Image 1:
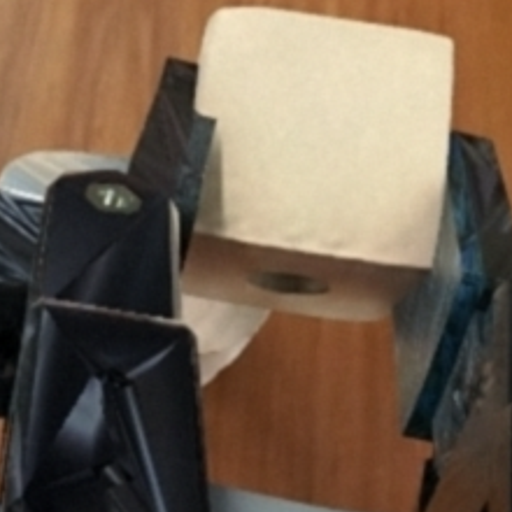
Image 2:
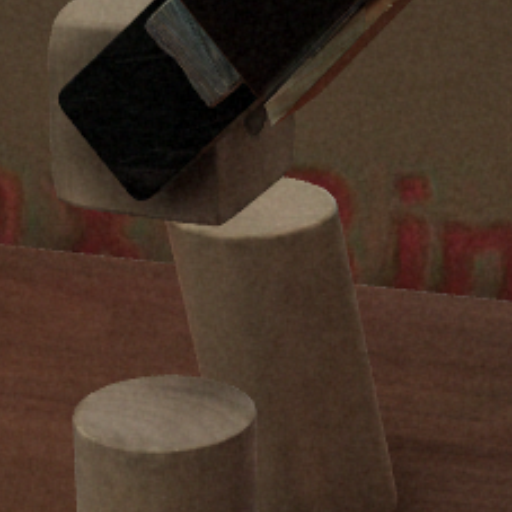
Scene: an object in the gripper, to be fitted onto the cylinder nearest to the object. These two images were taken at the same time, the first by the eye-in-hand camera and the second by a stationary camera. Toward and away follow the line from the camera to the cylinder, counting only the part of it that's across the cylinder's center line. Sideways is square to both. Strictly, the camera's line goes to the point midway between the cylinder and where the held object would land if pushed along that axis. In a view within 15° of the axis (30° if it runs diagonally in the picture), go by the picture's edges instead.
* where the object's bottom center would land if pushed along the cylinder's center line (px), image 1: (250, 266)

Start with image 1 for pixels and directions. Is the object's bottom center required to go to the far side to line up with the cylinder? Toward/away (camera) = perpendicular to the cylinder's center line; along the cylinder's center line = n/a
no

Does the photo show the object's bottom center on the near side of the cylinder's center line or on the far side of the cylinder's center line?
far side
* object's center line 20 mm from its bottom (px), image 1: (308, 157)
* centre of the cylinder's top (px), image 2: (164, 411)
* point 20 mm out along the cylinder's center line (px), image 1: (203, 232)
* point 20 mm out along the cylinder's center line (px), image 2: (159, 294)

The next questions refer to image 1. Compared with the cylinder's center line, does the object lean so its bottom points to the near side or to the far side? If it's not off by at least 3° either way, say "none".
none
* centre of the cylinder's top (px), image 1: (192, 265)
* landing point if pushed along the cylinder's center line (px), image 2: (180, 387)
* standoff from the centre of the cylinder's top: 0.0341 m
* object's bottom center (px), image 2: (173, 187)
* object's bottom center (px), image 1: (281, 206)
